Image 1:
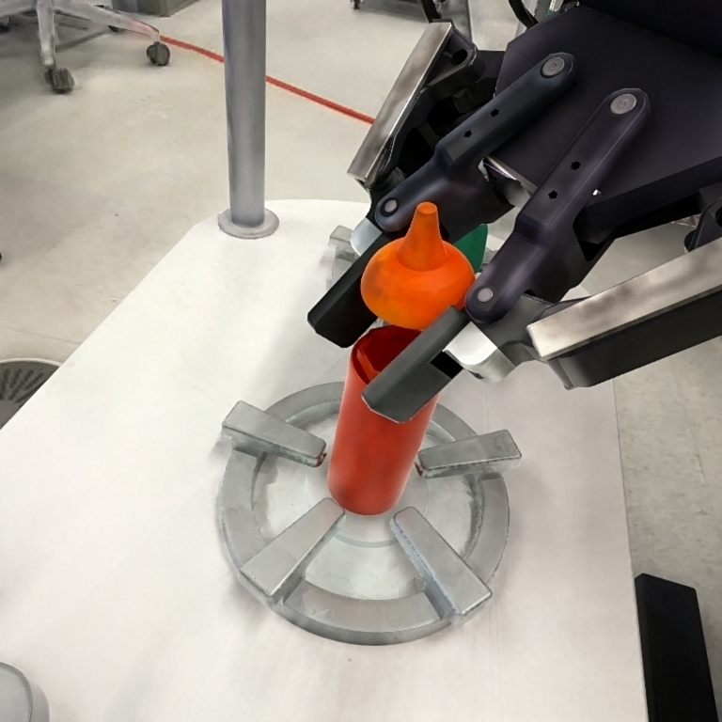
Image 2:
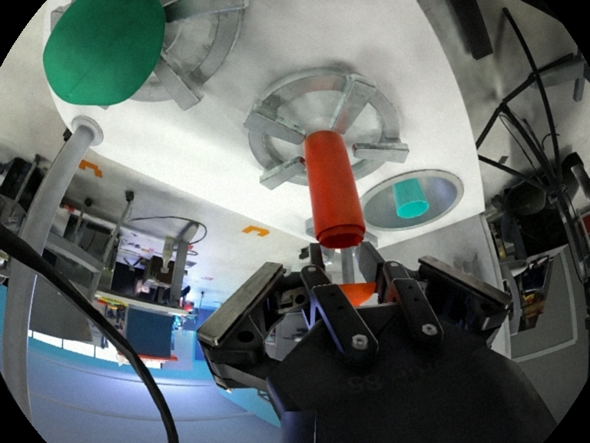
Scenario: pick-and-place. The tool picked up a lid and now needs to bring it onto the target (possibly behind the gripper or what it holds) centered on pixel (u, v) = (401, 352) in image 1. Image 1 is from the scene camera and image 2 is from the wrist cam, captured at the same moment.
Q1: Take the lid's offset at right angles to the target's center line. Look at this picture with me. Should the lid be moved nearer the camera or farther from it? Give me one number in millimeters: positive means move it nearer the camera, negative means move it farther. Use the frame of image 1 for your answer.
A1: -1.5 mm

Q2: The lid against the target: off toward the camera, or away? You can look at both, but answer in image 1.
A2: toward the camera

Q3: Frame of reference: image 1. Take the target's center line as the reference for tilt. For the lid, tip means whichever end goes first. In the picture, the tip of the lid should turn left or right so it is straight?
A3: left

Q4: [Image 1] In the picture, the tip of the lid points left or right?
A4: right

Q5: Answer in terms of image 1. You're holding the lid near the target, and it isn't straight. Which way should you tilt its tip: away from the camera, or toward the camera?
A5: toward

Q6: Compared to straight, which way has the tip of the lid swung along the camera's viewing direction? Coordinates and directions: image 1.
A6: Away from the camera

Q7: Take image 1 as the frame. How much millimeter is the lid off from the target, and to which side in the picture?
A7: 1.0 mm to the right

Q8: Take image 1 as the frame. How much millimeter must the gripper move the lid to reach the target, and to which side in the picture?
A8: 1.0 mm to the left

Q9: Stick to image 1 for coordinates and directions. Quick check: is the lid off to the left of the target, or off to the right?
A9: It's off to the right.
